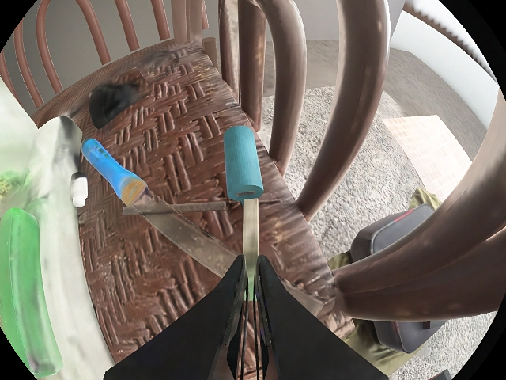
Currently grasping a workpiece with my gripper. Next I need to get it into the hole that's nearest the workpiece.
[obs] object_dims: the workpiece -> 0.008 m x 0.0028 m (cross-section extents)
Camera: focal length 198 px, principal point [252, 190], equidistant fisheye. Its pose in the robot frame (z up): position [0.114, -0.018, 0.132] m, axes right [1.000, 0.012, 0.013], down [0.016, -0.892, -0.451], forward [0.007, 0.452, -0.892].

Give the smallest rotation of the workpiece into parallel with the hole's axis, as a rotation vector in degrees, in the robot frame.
[0, 0, 7]

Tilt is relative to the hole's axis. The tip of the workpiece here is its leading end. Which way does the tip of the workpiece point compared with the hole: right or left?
Right

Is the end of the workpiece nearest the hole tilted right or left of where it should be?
right

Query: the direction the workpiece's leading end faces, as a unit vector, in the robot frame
[-0.01, 1.00, 0.01]

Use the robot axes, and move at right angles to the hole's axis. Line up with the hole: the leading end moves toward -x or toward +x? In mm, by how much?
-x, 2.6 mm

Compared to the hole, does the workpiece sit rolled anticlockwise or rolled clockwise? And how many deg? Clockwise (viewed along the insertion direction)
Can't tell exactly from this view: probably between 5° anticlockwise and 39° anticlockwise. I'd look again from closer, or from another side.

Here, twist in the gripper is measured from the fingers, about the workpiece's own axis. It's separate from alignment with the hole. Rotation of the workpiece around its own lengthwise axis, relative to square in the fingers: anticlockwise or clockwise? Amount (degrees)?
Unclear from this view: probably between 8° anticlockwise and 42° anticlockwise. A closer look or another angle would help.

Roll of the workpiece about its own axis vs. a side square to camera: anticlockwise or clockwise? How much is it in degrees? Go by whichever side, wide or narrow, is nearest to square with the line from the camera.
Can't tell exactly from this view: probably between 7° clockwise and 27° anticlockwise. I'd look again from closer, or from another side.

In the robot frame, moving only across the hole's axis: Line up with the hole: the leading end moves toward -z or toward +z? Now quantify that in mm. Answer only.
+z, 2.3 mm
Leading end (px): [250, 199]
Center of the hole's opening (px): [245, 193]
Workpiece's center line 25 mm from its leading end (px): [250, 242]
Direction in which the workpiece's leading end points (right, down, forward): [0.00, -0.90, 0.45]
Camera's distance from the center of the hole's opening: 11.4 cm
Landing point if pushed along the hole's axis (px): [250, 194]
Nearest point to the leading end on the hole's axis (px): [246, 198]
